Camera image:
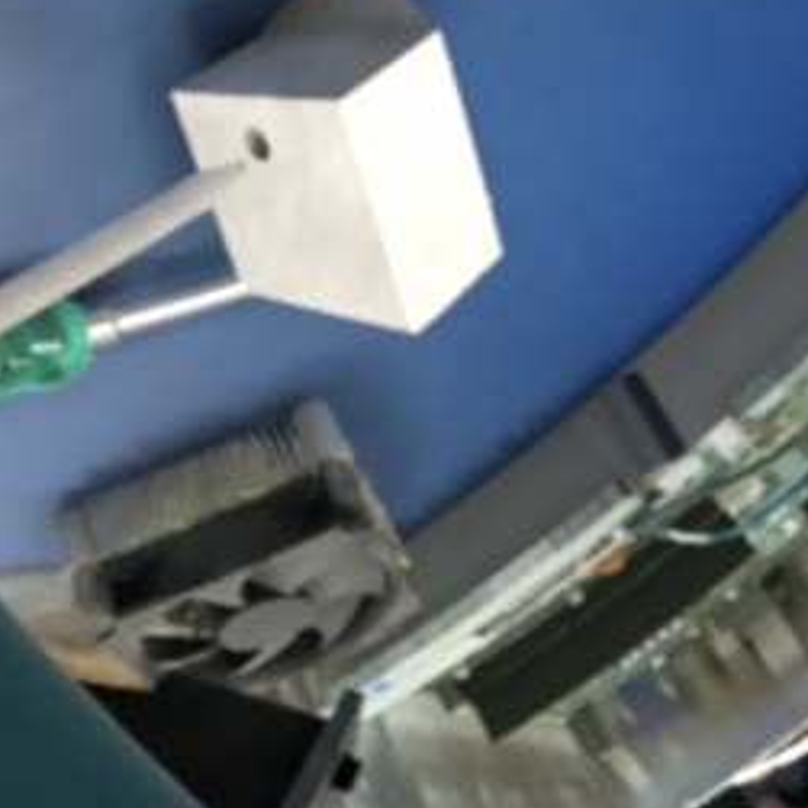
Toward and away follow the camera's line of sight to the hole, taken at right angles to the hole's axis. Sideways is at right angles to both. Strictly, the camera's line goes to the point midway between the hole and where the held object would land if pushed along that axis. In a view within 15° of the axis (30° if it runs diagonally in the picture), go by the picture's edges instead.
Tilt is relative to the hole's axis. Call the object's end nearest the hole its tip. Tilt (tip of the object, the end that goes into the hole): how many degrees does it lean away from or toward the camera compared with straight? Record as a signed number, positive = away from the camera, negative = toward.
7°

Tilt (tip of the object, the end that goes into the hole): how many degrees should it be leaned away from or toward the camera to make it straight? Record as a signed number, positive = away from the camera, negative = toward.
-7°

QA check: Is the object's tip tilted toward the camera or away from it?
The tip is tilted 7° away from the camera.

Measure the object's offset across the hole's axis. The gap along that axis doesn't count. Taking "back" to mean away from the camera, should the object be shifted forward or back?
back

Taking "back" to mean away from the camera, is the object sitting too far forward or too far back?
too far forward

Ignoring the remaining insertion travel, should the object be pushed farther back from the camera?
Yes.
